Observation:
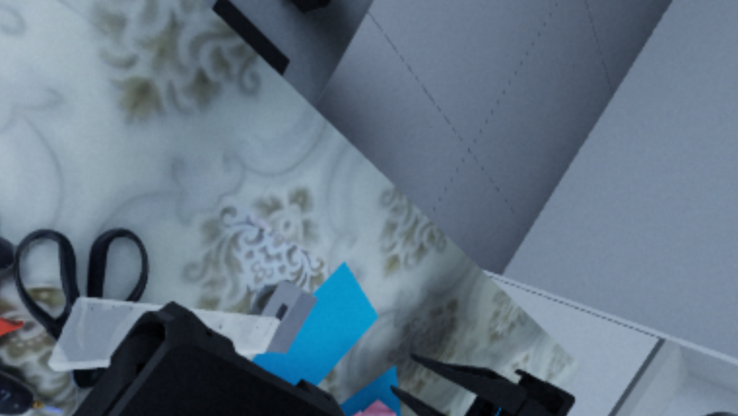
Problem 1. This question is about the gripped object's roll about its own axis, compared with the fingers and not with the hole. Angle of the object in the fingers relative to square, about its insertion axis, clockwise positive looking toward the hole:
-13°
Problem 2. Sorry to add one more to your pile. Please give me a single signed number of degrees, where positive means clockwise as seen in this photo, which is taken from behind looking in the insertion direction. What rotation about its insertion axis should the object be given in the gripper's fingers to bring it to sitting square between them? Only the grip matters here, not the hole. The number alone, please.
13
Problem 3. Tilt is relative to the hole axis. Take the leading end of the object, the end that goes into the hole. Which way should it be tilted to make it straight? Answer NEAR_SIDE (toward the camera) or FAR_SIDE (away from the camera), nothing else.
NEAR_SIDE
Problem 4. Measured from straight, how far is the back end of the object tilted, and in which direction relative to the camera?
3°, toward the camera
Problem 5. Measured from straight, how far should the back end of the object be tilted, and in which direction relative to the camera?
3°, away from the camera
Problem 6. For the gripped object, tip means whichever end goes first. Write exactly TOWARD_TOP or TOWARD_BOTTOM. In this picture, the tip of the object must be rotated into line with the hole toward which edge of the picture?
TOWARD_BOTTOM
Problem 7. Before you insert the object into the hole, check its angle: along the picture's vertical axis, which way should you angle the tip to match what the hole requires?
Down
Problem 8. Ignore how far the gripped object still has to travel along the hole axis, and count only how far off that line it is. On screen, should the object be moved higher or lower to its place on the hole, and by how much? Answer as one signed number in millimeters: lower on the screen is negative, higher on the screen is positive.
+12 mm
